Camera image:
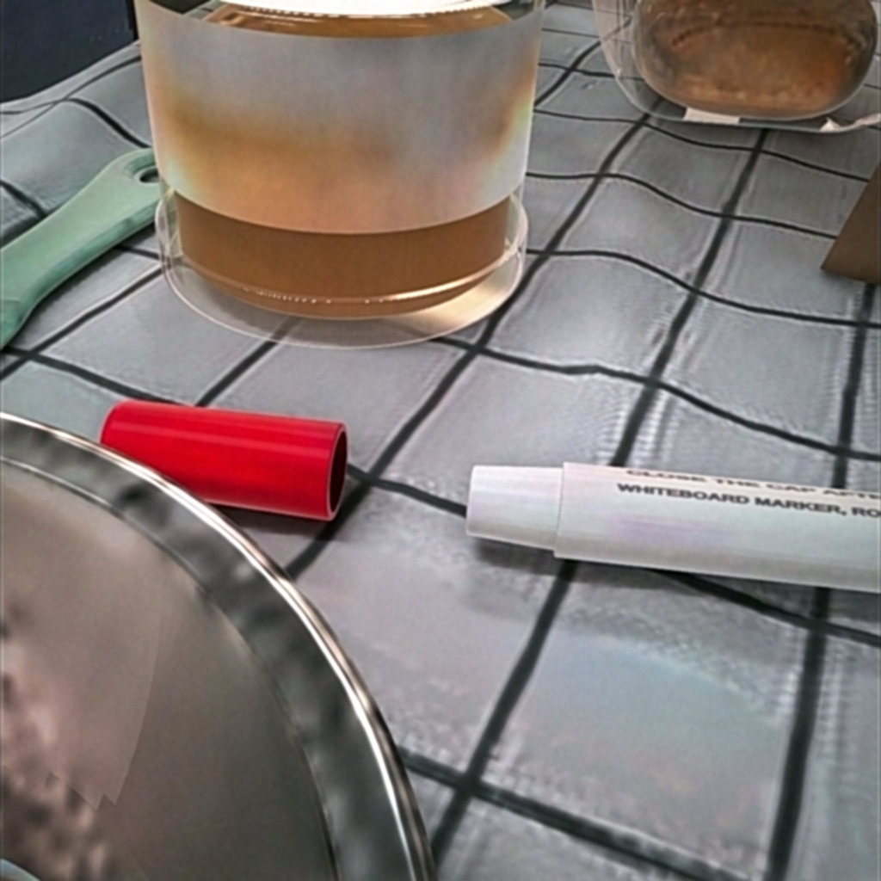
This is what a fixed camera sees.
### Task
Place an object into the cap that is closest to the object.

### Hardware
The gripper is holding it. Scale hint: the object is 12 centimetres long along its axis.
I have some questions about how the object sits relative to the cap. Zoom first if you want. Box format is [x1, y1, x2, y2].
[190, 280, 710, 800]
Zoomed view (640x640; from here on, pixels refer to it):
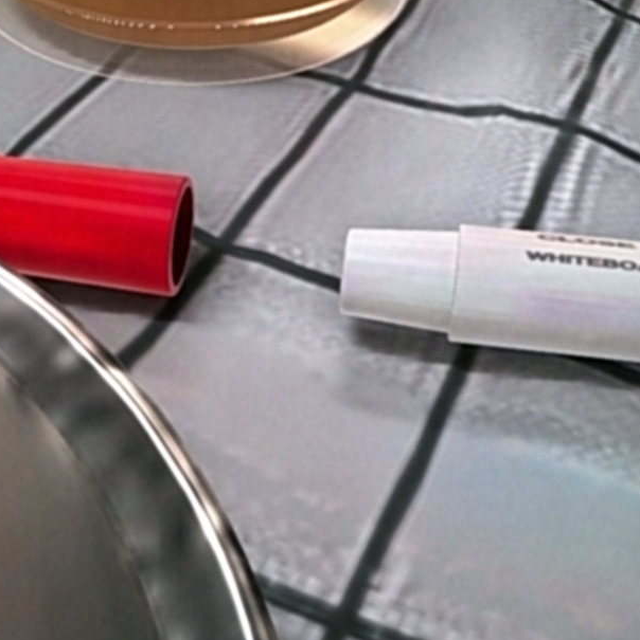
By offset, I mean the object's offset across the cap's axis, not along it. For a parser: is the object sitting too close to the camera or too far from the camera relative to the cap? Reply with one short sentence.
It is too close to the camera.
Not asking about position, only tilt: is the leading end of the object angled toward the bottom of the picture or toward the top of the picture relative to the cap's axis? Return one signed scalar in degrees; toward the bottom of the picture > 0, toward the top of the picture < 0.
1
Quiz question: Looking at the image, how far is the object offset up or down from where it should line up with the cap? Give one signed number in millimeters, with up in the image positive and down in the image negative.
-1.8 mm
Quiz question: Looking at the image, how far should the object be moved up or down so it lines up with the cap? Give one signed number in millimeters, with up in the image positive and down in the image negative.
+1.8 mm
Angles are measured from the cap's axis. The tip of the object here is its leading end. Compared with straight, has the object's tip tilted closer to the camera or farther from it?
Farther from the camera.
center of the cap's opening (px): (182,236)
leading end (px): (344,270)
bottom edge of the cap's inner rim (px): (175,286)
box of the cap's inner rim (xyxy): [171, 186, 193, 285]
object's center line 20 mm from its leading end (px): (501,287)
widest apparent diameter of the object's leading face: 86 px
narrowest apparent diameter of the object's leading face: 6 px
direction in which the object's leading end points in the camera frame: [-0.99, -0.10, 0.11]
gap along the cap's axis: 21.9 mm
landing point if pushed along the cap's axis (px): (177,249)
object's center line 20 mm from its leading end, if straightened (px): (500,290)
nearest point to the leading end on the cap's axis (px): (346,257)
